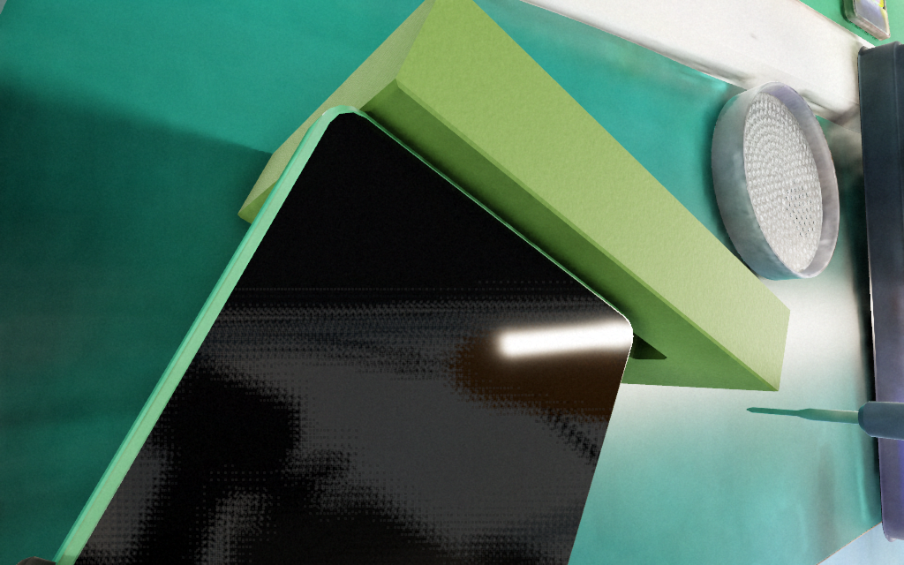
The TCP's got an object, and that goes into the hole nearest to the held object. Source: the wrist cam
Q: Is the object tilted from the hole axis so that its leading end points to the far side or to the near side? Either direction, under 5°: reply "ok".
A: ok

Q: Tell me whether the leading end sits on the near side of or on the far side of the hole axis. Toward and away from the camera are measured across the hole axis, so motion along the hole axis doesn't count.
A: near side

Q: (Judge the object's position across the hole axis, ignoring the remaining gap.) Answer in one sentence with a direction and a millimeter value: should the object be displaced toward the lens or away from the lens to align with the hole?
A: It should be displaced 22.4 mm away from the lens.

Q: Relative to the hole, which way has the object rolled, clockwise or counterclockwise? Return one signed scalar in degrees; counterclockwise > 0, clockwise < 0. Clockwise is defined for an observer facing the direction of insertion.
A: 0

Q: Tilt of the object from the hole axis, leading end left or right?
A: right

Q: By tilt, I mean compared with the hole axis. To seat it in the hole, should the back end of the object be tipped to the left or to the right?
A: right
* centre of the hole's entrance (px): [544, 283]
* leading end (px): [503, 228]
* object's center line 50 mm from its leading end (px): [400, 482]
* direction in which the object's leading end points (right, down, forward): [0.37, -0.87, 0.33]
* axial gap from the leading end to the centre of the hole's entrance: 1.7 mm
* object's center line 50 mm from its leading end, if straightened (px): [407, 485]
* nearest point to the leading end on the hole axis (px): [542, 289]
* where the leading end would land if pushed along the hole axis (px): [506, 221]
